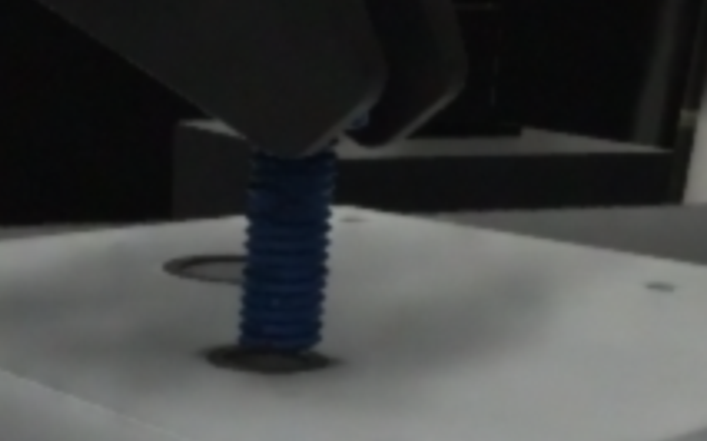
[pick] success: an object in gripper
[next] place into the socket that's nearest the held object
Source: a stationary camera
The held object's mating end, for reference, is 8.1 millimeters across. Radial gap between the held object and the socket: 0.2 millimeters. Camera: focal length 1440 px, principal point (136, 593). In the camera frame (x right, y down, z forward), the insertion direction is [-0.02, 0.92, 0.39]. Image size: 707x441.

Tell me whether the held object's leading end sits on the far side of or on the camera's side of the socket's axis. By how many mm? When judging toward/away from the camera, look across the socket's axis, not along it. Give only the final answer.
4.1 mm to the camera's side

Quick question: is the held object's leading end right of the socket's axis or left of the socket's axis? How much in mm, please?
1.1 mm right

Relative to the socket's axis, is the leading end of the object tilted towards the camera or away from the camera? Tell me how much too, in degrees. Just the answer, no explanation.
1 degree towards

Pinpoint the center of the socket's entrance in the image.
(266, 358)

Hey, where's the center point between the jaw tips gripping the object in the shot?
(376, 131)

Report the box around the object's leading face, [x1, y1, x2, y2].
[236, 333, 321, 352]

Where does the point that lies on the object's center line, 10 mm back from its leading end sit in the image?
(287, 236)

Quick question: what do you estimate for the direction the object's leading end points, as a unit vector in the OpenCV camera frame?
[-0.04, 0.92, 0.38]

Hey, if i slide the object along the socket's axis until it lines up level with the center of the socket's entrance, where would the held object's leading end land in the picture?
(277, 368)

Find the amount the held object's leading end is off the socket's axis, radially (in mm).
4.2
